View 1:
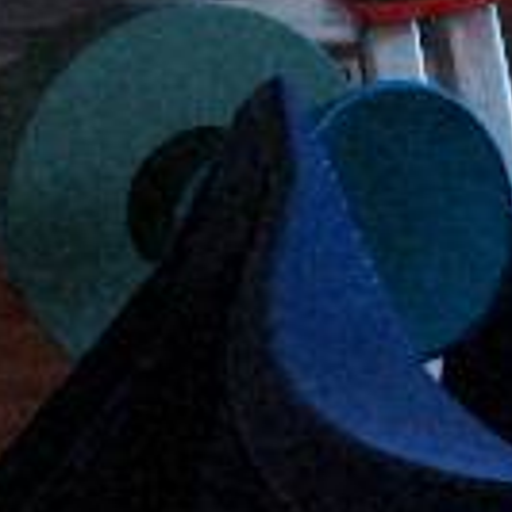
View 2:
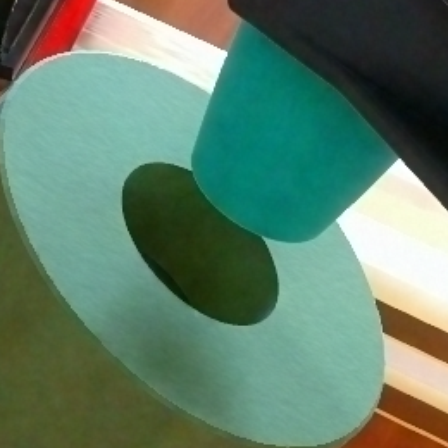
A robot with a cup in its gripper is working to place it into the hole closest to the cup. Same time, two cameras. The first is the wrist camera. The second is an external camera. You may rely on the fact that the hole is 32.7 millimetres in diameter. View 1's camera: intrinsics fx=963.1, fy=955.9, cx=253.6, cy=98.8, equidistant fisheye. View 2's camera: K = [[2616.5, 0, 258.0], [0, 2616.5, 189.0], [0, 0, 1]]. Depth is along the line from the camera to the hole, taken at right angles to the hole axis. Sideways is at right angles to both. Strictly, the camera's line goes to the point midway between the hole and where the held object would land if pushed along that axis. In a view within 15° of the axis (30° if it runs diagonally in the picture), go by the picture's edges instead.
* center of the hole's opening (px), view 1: (205, 207)
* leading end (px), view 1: (236, 223)
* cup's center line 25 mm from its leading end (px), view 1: (304, 223)
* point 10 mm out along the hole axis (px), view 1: (225, 218)
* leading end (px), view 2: (255, 194)
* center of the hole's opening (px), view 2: (201, 242)
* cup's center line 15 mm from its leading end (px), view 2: (300, 124)
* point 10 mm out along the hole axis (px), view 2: (239, 207)
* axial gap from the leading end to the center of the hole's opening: 14 mm
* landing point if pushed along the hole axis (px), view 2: (203, 242)
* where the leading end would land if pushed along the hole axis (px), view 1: (208, 208)
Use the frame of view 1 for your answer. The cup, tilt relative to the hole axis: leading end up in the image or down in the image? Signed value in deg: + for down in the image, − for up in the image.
12
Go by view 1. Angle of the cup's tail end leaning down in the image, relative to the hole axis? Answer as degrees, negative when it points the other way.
-12
